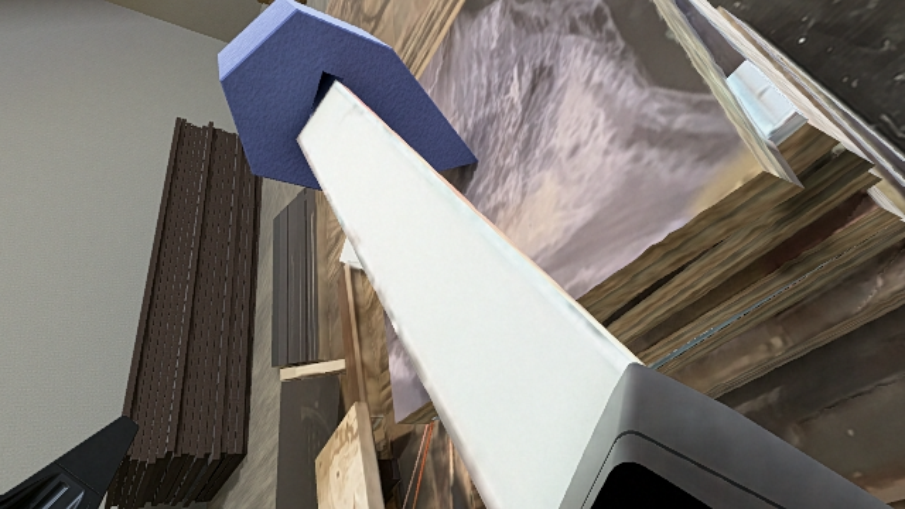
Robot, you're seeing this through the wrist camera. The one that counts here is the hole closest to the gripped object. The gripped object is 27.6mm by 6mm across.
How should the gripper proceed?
Turn the gripped object 17° anticlockwise, as seen from its rear end. Then guide it straight in.
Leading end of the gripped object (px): (322, 114)
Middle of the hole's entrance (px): (321, 112)
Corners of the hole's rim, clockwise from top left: (322, 71), (343, 78), (321, 150), (300, 145)
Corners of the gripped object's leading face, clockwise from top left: (335, 79), (348, 88), (309, 147), (296, 139)
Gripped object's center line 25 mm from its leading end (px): (336, 132)
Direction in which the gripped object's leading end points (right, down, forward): [-0.40, -0.48, 0.78]
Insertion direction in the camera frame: [-0.38, -0.50, 0.78]
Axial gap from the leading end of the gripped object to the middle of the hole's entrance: 1.6 mm
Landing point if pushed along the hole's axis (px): (321, 112)
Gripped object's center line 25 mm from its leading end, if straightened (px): (334, 133)
